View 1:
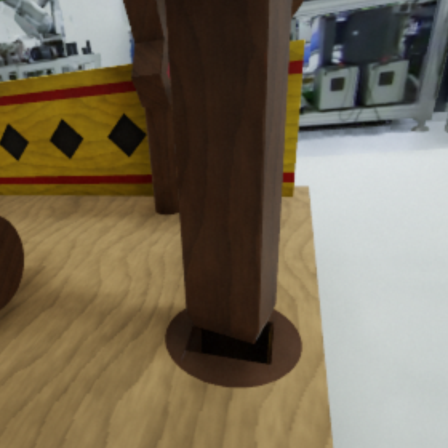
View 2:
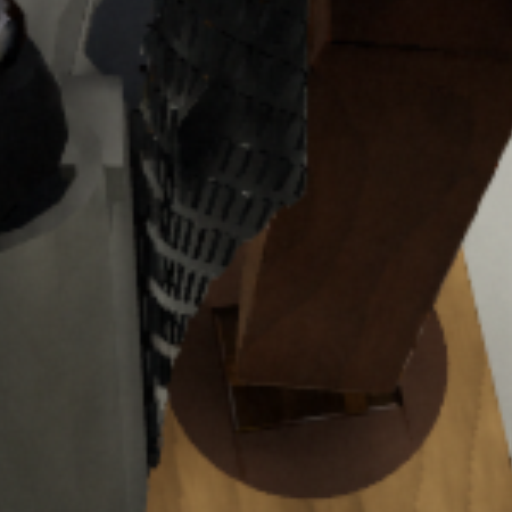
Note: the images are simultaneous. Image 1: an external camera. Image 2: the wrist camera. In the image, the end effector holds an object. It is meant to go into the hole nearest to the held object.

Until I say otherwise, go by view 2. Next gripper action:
Turn the object 14° counterclockwise, as seen from its top. Then push it straight in.
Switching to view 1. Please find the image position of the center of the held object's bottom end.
[231, 323]
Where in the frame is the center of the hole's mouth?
[230, 335]
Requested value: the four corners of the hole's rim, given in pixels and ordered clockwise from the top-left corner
[199, 314], [271, 323], [267, 362], [187, 348]
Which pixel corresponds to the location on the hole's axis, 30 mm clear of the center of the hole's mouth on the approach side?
[229, 204]
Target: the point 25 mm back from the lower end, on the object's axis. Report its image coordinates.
[230, 211]
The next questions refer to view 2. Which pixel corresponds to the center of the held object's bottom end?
[313, 346]
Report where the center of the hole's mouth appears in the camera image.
[307, 358]
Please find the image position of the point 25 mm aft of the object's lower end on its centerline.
[348, 239]
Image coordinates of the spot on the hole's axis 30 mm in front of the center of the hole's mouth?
[353, 241]
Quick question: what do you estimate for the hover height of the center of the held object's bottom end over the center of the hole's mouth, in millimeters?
3.4
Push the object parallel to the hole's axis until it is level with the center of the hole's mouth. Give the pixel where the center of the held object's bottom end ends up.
[309, 358]
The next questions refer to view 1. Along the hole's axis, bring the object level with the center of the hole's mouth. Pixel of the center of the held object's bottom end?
[231, 336]
